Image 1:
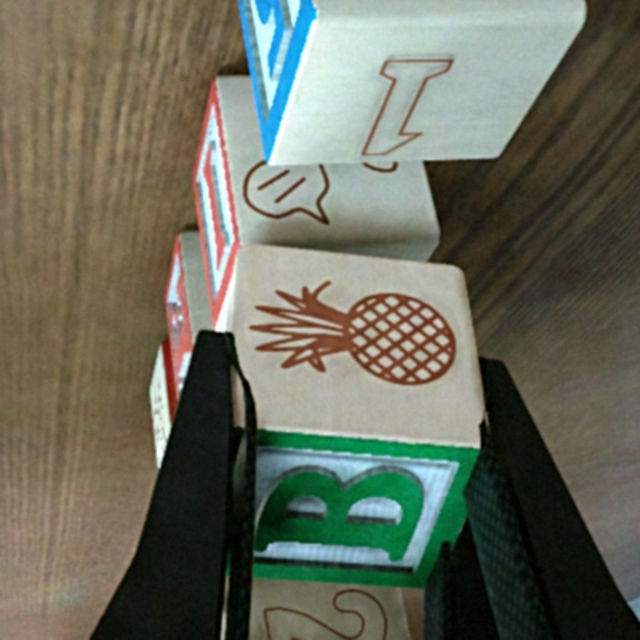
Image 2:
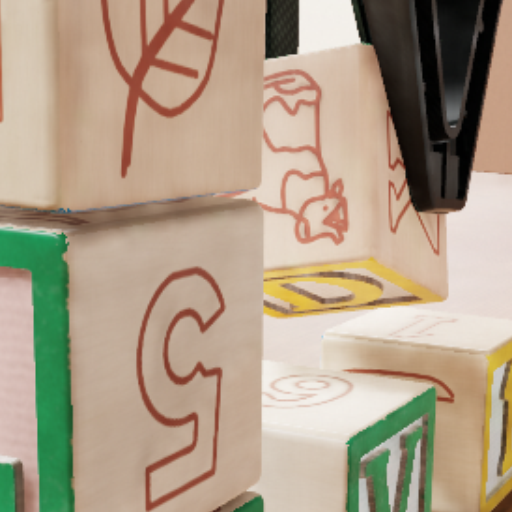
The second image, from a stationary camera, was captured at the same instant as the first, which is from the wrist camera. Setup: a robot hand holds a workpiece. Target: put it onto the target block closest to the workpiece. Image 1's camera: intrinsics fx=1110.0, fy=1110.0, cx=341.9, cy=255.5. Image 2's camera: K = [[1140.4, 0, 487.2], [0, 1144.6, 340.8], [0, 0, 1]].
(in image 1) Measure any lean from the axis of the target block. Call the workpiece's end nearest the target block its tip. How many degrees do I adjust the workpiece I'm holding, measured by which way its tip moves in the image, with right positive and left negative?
-6°
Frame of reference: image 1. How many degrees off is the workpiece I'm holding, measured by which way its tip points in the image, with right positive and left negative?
6°
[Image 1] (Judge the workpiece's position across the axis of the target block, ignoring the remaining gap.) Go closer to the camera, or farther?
Farther.
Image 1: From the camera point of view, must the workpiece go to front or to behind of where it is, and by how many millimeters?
To behind, 12.1 mm
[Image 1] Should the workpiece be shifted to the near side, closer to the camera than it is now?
No
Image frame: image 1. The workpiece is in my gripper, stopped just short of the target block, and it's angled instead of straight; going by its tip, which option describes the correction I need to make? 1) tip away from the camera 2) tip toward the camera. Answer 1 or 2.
2
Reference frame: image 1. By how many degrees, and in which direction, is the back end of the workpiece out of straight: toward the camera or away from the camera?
23°, toward the camera
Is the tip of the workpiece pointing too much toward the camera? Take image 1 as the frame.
No
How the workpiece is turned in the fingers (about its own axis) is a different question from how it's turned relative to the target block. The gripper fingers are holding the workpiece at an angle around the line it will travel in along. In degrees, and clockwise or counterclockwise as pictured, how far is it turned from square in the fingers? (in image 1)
3 degrees, counterclockwise
